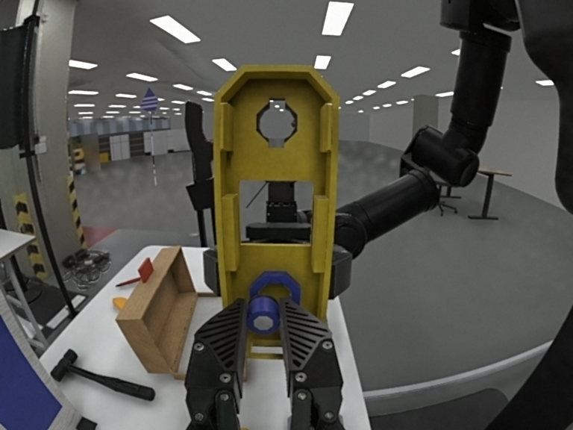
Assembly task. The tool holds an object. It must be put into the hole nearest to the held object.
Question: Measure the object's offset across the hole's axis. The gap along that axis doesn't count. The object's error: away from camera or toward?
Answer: Away from the camera.

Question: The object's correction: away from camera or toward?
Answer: Toward the camera.

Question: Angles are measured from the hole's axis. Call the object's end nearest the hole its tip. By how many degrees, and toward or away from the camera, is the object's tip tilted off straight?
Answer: 5 degrees, toward the camera.
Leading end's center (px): (263, 304)
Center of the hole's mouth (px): (274, 298)
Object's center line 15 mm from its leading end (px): (263, 318)
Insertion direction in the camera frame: [-0.01, -0.24, 0.97]
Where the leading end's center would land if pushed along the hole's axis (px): (263, 302)
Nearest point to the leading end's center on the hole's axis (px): (274, 300)
